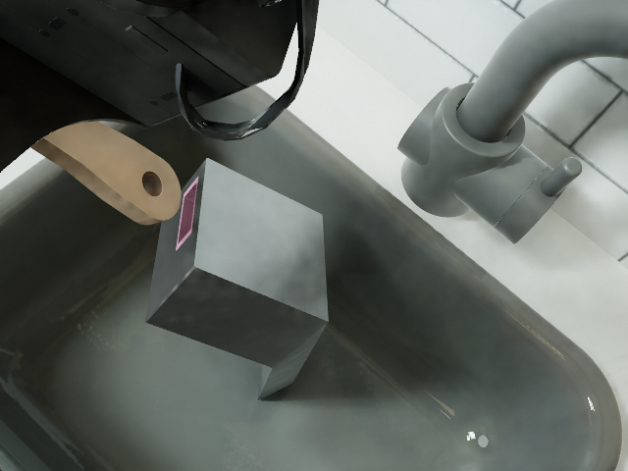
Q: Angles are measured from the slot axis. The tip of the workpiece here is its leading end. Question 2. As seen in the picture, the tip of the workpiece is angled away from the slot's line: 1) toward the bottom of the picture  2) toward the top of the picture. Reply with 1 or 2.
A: 1

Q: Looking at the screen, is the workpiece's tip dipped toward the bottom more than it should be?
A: Yes

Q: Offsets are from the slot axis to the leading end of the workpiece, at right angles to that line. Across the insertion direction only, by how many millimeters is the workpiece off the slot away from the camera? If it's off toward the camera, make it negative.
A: -4.4 mm

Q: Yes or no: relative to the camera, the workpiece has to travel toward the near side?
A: No

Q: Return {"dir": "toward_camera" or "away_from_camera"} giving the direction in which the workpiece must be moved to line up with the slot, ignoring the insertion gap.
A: {"dir": "away_from_camera"}

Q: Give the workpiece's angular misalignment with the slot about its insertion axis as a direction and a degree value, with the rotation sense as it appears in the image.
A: clockwise 16 deg

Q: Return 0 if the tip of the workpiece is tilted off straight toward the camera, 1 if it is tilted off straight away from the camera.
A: 1

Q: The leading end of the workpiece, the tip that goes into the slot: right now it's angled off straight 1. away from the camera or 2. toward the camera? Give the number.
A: 1

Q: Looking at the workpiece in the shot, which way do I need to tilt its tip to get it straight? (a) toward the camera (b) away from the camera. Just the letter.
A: a
